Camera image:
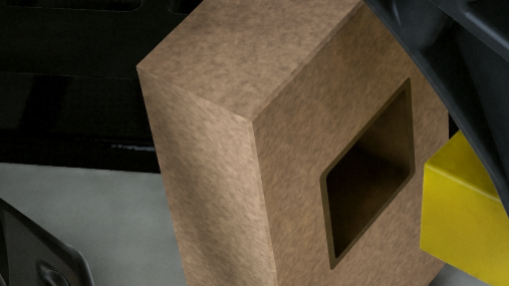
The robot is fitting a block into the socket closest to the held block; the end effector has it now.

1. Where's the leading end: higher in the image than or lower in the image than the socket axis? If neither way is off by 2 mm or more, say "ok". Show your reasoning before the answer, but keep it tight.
Leading end at (454, 173), socket at (370, 175)
Gap along the axis ≈ 20.3 mm
Pushed straight in, it lands at (379, 138)
Its miss has a component of 37.1 px up in the image
Scale that way ≈ 4.3 px/mm
Offset = 37.1 / 4.3 = 8.6 mm
Answer: Higher
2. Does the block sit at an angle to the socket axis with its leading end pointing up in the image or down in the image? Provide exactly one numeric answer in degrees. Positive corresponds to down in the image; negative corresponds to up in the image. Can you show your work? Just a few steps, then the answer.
Leading end at (454, 173)
10 mm back along its center line: (492, 191)
If it were straight, that would be at (492, 191)
The difference has a component of 0.4 px down in the image
At about 4.49 px/mm, that's 0.4 / 4.49 = 0.1 mm
Its tail end leans asin(0.1 / 10) = 1° that way, so its leading end points up in the image
Answer: -1
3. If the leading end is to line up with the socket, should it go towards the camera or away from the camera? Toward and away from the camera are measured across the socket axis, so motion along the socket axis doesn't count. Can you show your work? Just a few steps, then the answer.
Leading end at (454, 173), socket at (370, 175)
Gap along the axis ≈ 20.3 mm
Pushed straight in, it lands at (379, 138)
Its miss has a component of 6.9 px towards the camera
Scale that way ≈ 1.75 px/mm
Offset = 6.9 / 1.75 = 3.9 mm
Answer: Away
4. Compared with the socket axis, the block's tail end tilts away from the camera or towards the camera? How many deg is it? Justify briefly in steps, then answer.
If it were straight, the block would be seen about 69° from end-on
It's seen about 68° from end-on
Its tail end leans 69 - 68 = 1° towards the camera, so its leading end points away from the camera
Answer: Towards, 1°
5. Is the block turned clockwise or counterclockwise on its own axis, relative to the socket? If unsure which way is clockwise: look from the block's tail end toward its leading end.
Clockwise
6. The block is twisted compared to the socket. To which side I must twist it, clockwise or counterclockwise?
Counterclockwise
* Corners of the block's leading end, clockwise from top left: (422, 162), (491, 96), (483, 183), (417, 250)
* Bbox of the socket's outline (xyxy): [325, 87, 410, 260]
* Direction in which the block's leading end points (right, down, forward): [-0.78, -0.41, 0.47]
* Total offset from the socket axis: 9.5 mm
